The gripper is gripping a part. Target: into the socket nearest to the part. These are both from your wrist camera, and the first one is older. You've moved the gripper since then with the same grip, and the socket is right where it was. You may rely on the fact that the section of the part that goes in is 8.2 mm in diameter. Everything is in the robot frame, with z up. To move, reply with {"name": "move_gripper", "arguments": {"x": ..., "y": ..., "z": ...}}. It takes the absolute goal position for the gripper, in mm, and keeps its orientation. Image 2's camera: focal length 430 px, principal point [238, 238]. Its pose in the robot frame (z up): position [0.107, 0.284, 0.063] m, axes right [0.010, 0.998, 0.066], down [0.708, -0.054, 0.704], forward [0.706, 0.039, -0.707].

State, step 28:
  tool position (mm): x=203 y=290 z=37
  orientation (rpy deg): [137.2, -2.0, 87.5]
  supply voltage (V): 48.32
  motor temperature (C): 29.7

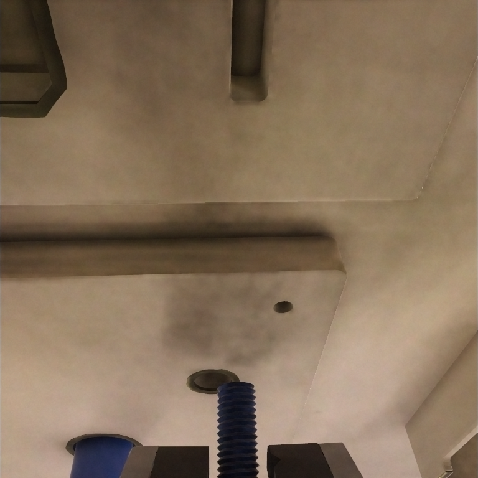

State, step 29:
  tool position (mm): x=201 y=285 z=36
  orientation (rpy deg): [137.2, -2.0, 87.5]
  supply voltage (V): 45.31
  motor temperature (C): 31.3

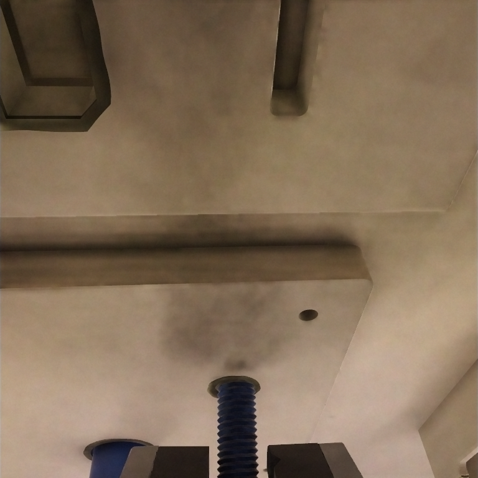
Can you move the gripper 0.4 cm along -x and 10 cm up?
{"name": "move_gripper", "arguments": {"x": 197, "y": 285, "z": 136}}
